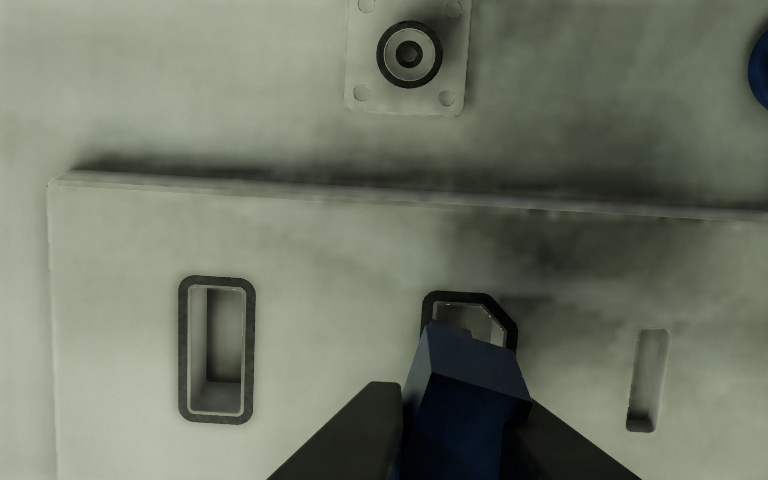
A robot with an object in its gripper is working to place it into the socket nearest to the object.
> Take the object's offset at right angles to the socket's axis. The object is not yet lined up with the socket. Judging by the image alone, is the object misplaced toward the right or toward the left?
Toward the left
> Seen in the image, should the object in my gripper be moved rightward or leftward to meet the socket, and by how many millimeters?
Rightward, 4 mm
